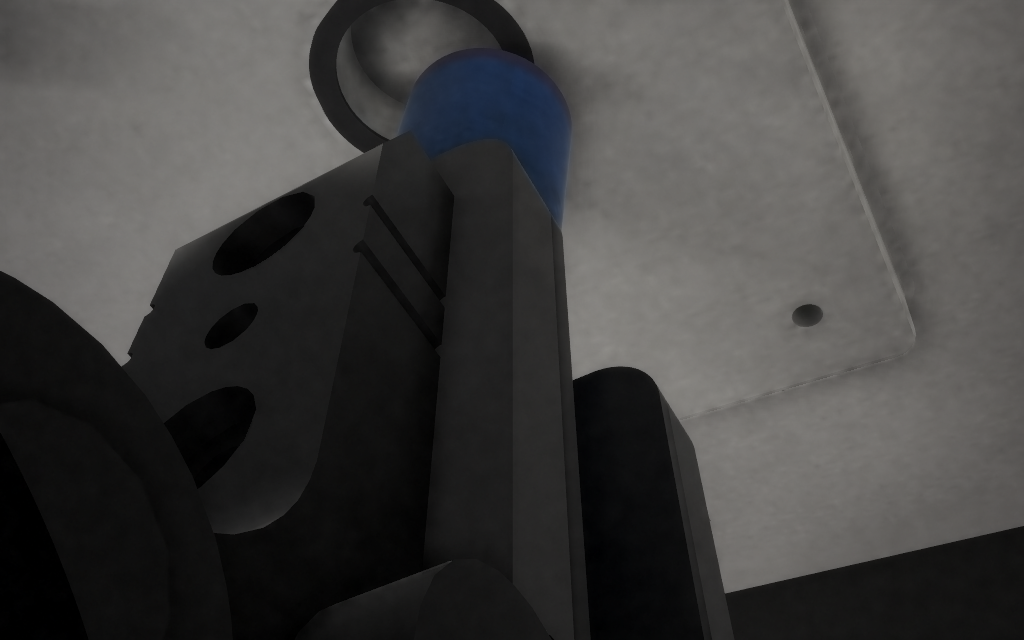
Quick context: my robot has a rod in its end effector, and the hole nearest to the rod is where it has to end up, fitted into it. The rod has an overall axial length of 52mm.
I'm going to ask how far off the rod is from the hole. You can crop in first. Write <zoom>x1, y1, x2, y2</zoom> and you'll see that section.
<zoom>280, 0, 760, 480</zoom>
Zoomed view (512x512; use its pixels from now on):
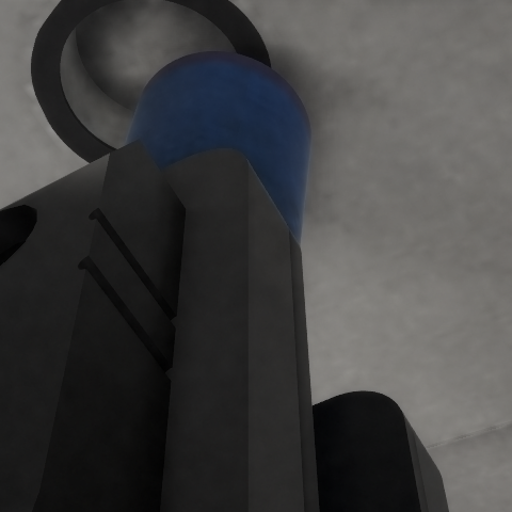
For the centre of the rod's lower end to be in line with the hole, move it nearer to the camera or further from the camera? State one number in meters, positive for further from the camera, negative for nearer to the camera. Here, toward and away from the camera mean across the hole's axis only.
0.0000
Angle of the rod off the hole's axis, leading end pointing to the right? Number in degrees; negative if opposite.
1
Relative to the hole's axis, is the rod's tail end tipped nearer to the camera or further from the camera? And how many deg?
further, 1°
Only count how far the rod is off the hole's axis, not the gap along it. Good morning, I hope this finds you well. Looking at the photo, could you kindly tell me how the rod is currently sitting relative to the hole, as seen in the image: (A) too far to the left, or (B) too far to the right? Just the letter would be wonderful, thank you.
B
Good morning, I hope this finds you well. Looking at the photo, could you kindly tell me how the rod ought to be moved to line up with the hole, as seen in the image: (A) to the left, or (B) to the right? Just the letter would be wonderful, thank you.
A
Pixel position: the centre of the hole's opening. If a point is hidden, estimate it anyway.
(151,83)
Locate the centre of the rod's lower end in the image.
(224,130)
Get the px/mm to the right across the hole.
11.0
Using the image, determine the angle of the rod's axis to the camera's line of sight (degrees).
32°
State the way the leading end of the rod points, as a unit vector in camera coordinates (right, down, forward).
[0.10, -0.66, 0.74]
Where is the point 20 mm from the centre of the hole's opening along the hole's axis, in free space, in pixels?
(114,207)
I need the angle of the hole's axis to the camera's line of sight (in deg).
30°
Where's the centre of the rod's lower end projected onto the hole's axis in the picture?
(143,109)
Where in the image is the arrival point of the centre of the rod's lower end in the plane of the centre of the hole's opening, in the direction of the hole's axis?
(229,103)
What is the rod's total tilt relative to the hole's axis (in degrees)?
1°
